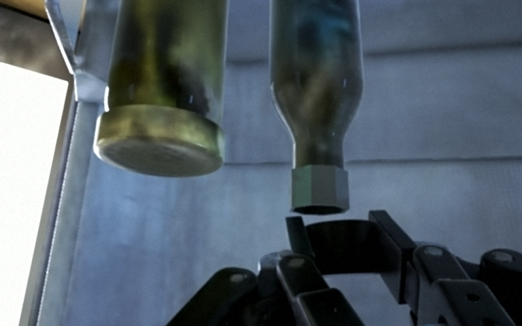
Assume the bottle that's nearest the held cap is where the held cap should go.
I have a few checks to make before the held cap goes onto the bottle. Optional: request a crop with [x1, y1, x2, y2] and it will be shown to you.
[260, 166, 420, 326]
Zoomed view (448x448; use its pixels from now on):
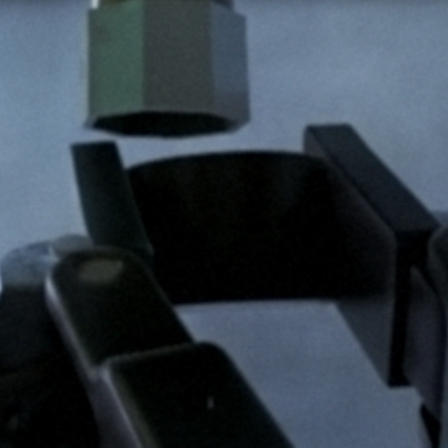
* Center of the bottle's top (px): [163, 125]
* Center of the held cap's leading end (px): [219, 168]
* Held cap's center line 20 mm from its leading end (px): [234, 308]
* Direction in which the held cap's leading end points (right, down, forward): [-0.04, -0.95, 0.32]

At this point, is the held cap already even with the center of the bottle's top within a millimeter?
No
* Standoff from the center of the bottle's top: 6.5 mm
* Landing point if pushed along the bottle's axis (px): [217, 124]
